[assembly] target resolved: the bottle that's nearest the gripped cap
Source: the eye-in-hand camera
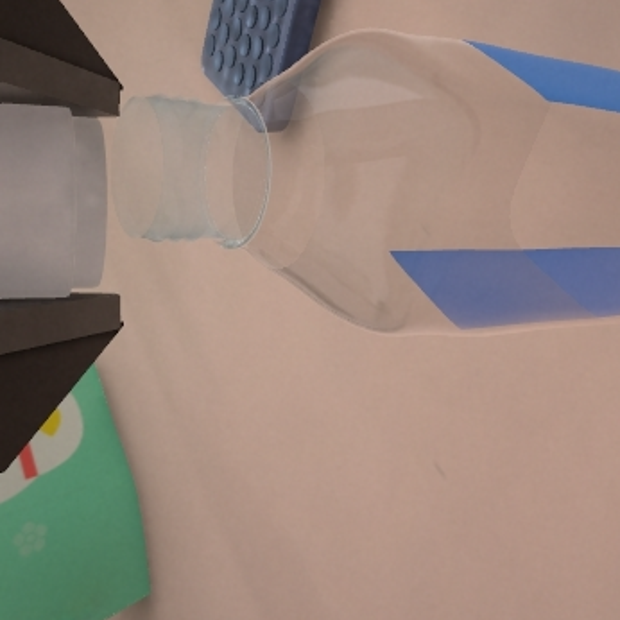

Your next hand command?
Swing the gripped cap's rear end 12.5 degrees closer to the camera, pivoting on its leading end. Move the gripped cap 6.5 mm up in the image. Then guide it straight on.
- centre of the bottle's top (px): (147, 168)
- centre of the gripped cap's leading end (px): (97, 203)
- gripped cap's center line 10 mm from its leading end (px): (33, 201)
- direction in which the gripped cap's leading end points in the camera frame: [0.88, 0.00, 0.47]
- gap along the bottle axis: 8.6 mm
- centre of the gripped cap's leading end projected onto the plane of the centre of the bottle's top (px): (147, 204)
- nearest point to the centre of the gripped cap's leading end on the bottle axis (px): (97, 165)
